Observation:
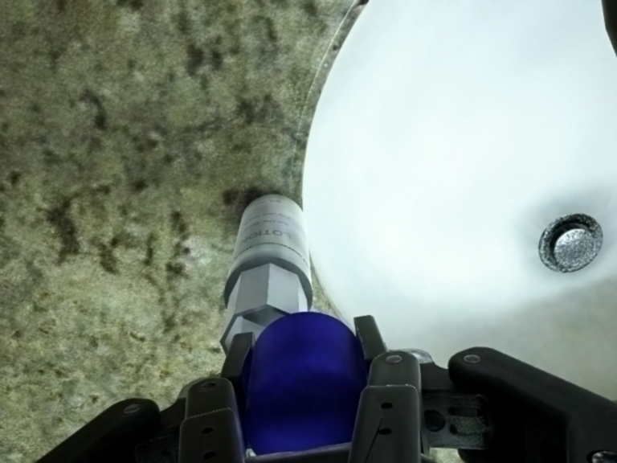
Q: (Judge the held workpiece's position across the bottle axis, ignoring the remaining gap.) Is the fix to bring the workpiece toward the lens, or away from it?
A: Toward the lens, 1 mm.

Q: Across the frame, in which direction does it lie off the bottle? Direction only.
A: right

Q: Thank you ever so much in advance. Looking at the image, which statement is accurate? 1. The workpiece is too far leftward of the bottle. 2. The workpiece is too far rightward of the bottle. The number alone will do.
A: 2

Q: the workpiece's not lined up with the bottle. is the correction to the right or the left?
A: to the left
